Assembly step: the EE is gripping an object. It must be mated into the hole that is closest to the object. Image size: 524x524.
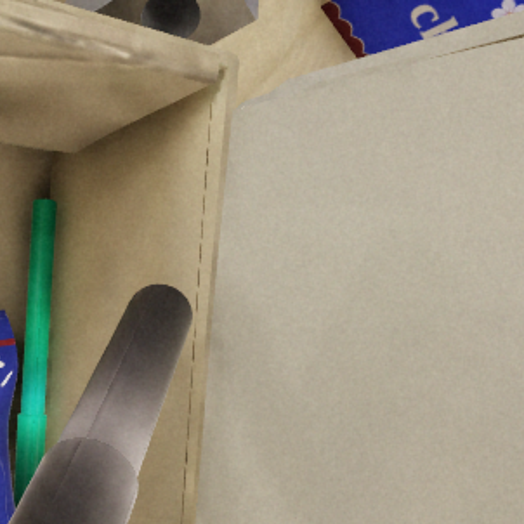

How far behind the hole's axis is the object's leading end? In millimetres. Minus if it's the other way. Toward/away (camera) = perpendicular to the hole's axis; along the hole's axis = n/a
-8.4
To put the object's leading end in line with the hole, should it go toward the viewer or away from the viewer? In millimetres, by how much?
8.4 mm away
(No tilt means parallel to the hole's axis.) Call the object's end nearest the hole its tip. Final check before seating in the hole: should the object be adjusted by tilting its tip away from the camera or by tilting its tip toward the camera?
It should be adjusted by tilting its tip 32.1° toward the camera.
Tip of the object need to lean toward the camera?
Yes
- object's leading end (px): (160, 313)
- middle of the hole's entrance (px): (170, 17)
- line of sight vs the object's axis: 27.0°
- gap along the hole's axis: 100.2 mm
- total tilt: 33.3°
